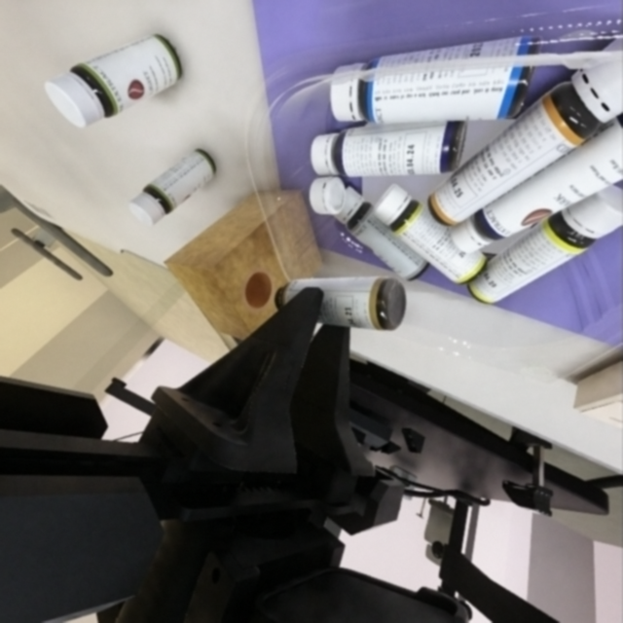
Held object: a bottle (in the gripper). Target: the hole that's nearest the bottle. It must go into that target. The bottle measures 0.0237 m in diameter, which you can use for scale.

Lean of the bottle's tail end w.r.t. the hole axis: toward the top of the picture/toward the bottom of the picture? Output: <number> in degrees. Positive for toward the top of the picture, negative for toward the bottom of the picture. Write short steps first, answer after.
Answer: Leading end at (284, 299)
50 mm back along its center line: (356, 302)
If it were straight, that would be at (362, 316)
The difference has a component of 12.4 px toward the top of the picture
At about 2.05 px/mm, that's 12.4 / 2.05 = 6.0 mm
Its tail end leans asin(6.0 / 50) = 7° that way, so its leading end points toward the bottom of the picture
So: 7
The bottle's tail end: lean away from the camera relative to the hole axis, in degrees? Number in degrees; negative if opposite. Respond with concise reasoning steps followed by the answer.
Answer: If it were straight, the bottle would be seen about 53° from end-on
It's seen about 43° from end-on
Its tail end leans 53 - 43 = 10° nearer to the camera, so its leading end points further from the camera
So: -10
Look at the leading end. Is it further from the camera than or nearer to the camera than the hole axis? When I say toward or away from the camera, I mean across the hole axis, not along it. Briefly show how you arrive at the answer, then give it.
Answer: Leading end at (284, 299), hole at (259, 290)
Gap along the axis ≈ 35.5 mm
Pushed straight in, it lands at (243, 290)
Its miss has a component of 15.8 px nearer to the camera
Scale that way ≈ 1.04 px/mm
Offset = 15.8 / 1.04 = 15.2 mm
So: nearer
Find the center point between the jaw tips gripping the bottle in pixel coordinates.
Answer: (326, 300)
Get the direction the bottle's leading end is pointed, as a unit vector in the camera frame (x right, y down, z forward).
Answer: [-0.75, -0.06, 0.66]
